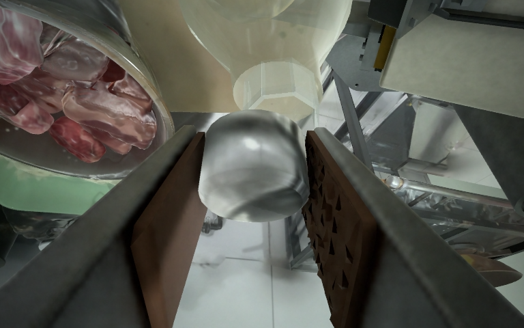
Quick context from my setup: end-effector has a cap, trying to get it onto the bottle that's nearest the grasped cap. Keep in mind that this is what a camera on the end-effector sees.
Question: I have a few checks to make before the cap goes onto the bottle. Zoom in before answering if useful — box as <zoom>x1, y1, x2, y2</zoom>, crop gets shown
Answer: <zoom>160, 50, 370, 260</zoom>
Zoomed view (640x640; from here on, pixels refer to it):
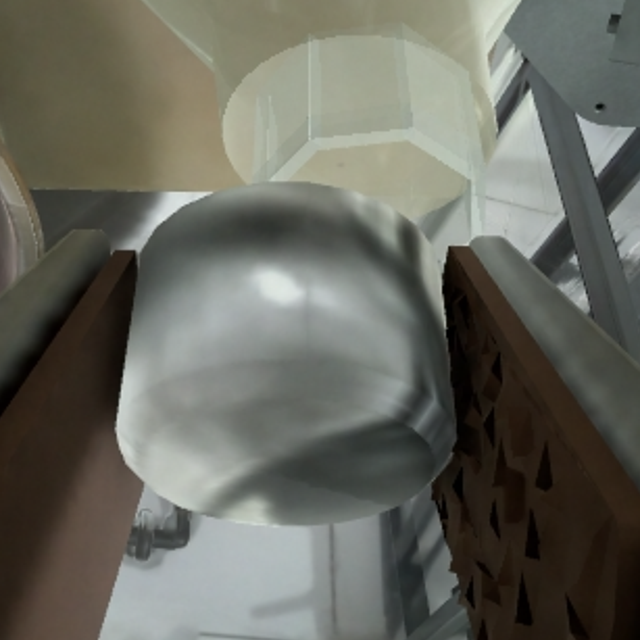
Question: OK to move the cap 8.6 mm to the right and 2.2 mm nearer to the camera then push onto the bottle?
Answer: Not yet. Tilt the cap's rear end 3° nearer to the camera, pivoting on its leading end. Then make that move, and guide it straight on.
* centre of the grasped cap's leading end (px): [289, 287]
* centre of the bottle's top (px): [372, 222]
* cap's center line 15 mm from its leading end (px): [286, 420]
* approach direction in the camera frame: [-0.01, -0.81, 0.59]
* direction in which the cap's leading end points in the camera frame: [0.00, -0.84, 0.55]
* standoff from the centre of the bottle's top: 6.4 mm
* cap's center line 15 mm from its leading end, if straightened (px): [289, 416]
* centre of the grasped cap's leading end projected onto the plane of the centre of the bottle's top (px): [289, 240]
